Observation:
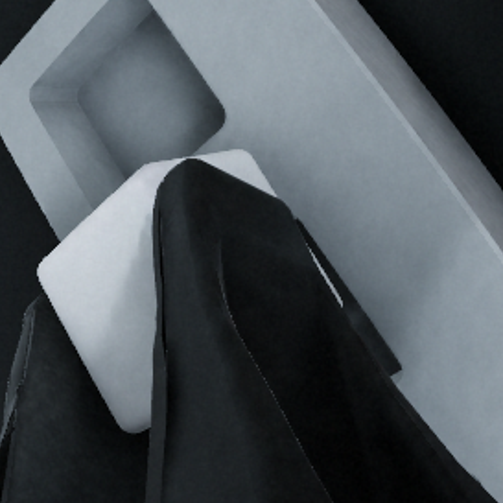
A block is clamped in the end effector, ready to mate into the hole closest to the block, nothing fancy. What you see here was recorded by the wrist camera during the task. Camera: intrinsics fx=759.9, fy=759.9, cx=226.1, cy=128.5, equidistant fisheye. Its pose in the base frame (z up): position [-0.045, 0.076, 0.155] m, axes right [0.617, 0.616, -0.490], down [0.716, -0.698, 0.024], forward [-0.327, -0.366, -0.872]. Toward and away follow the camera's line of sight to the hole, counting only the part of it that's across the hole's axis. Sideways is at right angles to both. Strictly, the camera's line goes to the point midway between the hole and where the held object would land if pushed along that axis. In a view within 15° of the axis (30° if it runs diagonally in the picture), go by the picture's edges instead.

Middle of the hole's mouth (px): (273, 344)
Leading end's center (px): (235, 272)
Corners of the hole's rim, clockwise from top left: (155, 311), (291, 205), (409, 377), (255, 465)
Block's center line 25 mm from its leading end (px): (140, 308)
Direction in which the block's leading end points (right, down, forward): [0.58, -0.06, 0.81]
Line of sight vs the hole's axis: 31°
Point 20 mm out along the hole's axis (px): (219, 376)
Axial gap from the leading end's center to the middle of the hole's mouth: 7.5 mm
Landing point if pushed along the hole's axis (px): (255, 265)

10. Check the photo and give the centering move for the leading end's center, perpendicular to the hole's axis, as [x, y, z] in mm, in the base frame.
[13.1, -7.7, 0.0]

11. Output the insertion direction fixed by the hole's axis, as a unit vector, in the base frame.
[0.00, 0.00, -1.00]

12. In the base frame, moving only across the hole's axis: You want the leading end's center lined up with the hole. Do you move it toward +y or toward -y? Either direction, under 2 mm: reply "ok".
-y

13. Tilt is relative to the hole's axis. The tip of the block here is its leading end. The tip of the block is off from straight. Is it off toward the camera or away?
toward

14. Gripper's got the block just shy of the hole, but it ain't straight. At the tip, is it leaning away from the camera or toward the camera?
Toward

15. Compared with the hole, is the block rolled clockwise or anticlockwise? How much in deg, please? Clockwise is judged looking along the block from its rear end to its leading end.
Clockwise, 2°

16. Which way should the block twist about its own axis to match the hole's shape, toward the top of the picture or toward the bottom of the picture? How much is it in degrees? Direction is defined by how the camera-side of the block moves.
Up, 2°

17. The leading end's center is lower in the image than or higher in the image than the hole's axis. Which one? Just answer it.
Higher

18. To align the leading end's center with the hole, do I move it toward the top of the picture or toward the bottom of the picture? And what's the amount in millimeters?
Down, 14.6 mm

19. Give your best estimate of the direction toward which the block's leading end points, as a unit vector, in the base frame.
[0.04, 0.10, -0.99]
